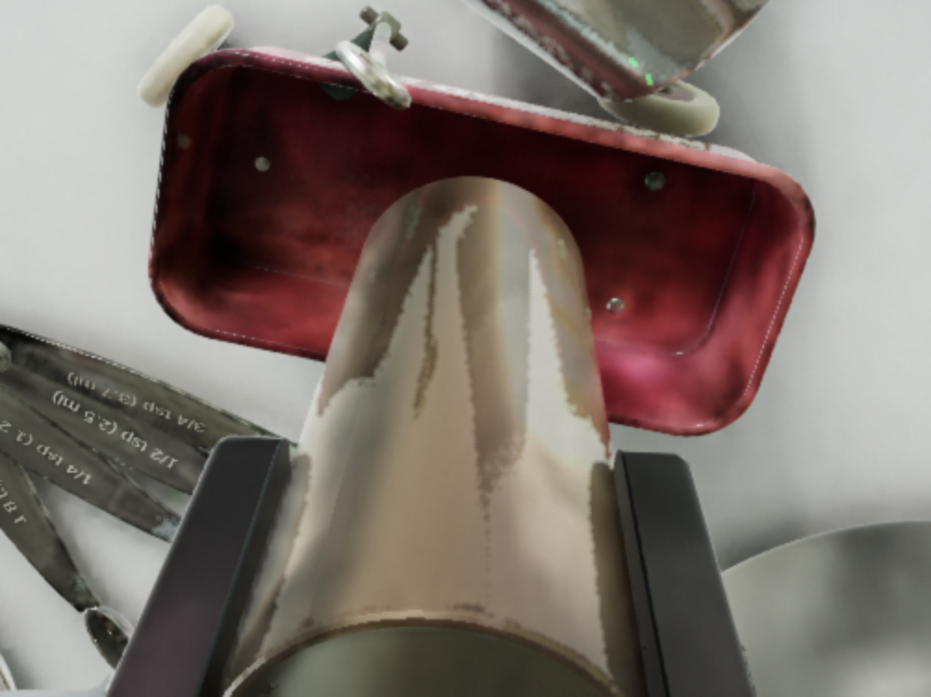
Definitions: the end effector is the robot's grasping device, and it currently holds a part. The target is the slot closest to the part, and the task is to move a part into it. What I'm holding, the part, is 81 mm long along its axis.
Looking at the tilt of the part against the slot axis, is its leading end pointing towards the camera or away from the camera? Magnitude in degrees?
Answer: Away, 1°
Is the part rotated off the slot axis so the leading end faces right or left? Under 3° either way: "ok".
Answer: ok
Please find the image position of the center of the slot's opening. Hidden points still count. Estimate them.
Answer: (474, 257)
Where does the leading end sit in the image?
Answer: (471, 280)
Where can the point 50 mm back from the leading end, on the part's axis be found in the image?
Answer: (452, 507)
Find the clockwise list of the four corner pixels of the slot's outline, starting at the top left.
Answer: (185, 52), (821, 193), (729, 439), (153, 317)
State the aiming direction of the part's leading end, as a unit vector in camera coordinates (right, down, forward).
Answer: [0.04, -0.34, 0.94]
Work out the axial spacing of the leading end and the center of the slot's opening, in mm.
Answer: 8 mm
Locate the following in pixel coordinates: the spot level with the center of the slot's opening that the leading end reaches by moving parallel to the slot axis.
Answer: (473, 256)
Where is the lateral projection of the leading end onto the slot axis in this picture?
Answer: (472, 281)
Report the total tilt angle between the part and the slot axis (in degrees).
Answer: 1°
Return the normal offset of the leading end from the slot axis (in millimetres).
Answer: 0 mm
